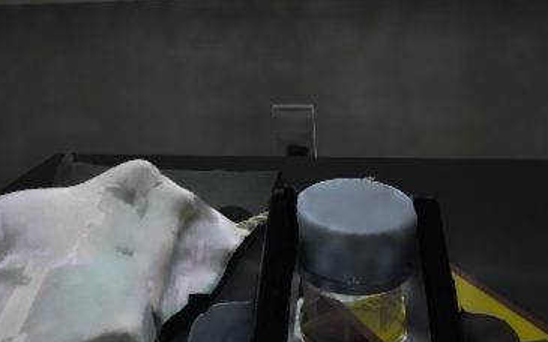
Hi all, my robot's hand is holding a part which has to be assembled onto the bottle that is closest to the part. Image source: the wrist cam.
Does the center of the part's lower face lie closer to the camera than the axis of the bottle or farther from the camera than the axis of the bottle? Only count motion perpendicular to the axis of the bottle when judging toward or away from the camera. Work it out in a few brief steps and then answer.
Bottom at x=352, y=257, bottle at x=351, y=269
Gap along the axis ≈ 2.1 mm
Pushed straight on, it lands at x=352, y=265
Its miss has a component of 3.8 px farther from the camera
Scale that way ≈ 2.58 px/mm
Offset = 3.8 / 2.58 = 1.5 mm
=> Farther

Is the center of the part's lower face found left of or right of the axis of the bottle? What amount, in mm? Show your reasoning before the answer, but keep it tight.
Bottom at x=352, y=257, bottle at x=351, y=269
Gap along the axis ≈ 2.1 mm
Pushed straight on, it lands at x=352, y=265
Its miss has a component of 1.7 px right
Scale that way ≈ 4.29 px/mm
Offset = 1.7 / 4.29 = 0.4 mm
=> 0.4 mm right

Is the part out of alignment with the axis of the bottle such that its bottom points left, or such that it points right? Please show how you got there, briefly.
Bottom at x=352, y=257
10 mm back along its center line: x=355, y=219
If it were straight, that would be at x=350, y=219
The difference has a component of 4.4 px right
At about 4.39 px/mm, that's 4.4 / 4.39 = 1.0 mm
Its top leans asin(1.0 / 10) = 6° that way, so its bottom points left
=> Left
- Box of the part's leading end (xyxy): [290, 226, 413, 296]
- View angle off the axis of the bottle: 55 degrees
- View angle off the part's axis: 57 degrees
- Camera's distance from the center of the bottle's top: 13.5 cm
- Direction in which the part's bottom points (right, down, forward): [-0.06, 0.96, 0.28]
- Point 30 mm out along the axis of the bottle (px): x=345, y=150
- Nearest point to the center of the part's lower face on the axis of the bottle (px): x=350, y=261
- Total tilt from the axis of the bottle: 6 degrees
